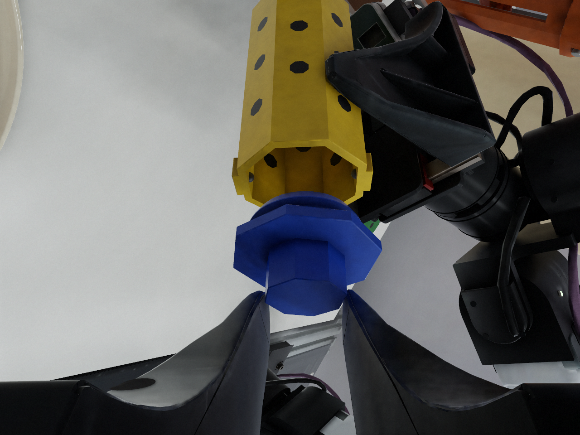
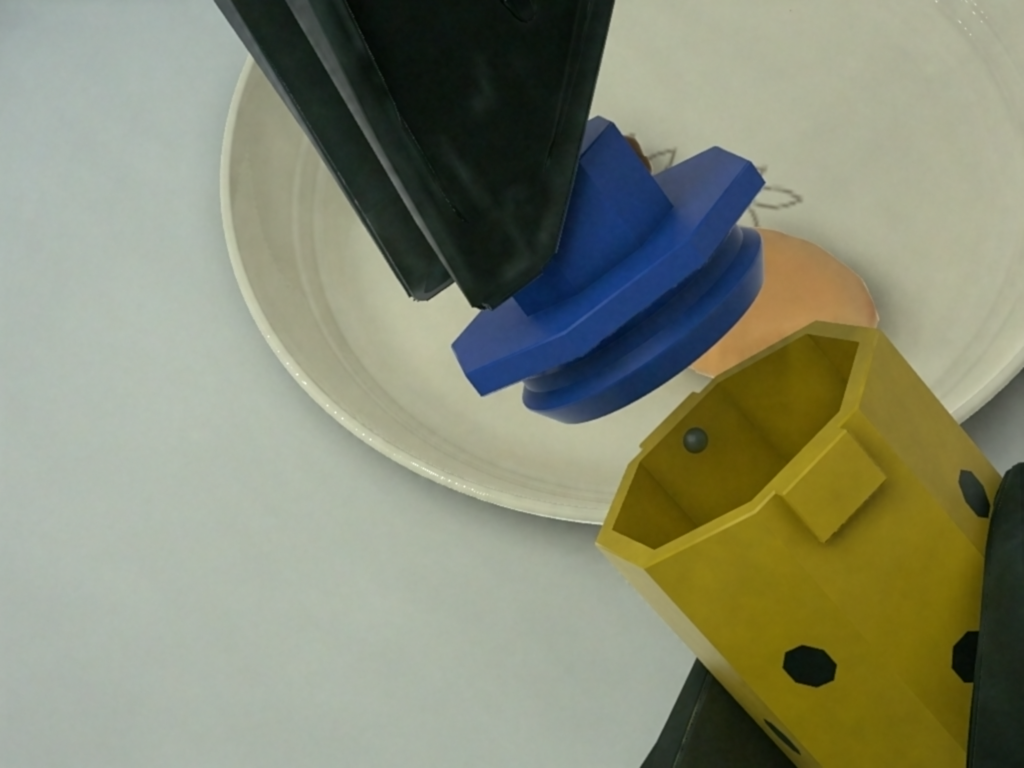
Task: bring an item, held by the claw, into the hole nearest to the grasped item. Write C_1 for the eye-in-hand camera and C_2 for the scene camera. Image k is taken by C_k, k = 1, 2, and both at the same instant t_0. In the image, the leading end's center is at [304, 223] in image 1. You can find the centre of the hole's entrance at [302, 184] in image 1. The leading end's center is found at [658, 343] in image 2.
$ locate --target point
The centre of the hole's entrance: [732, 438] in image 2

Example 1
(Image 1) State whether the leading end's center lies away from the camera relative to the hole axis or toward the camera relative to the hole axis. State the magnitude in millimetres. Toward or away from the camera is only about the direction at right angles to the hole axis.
Toward, 1 mm
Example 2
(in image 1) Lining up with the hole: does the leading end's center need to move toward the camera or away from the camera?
Away
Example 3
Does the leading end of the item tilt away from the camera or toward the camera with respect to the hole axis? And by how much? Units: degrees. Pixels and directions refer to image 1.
Away, 5 degrees
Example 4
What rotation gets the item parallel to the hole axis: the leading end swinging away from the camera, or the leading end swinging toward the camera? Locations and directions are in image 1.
Toward
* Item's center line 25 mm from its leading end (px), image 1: [305, 287]
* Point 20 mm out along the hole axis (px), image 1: [302, 230]
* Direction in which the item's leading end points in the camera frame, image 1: [0.02, -0.79, 0.61]
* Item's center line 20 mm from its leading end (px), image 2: [572, 226]
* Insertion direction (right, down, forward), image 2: [0.64, 0.72, 0.27]
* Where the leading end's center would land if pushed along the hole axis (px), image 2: [738, 435]
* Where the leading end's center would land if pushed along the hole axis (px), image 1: [304, 182]
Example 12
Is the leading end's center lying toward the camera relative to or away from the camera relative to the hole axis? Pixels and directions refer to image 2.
Toward
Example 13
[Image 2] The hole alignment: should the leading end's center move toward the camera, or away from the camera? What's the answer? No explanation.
Away
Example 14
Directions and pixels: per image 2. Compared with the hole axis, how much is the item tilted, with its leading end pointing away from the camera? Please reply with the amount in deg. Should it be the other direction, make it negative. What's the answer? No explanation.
-1
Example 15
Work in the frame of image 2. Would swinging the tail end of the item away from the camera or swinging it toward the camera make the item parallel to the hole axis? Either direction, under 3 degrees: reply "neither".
neither
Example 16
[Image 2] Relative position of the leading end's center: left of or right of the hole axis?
Right
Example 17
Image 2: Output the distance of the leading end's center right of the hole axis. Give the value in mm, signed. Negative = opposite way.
1
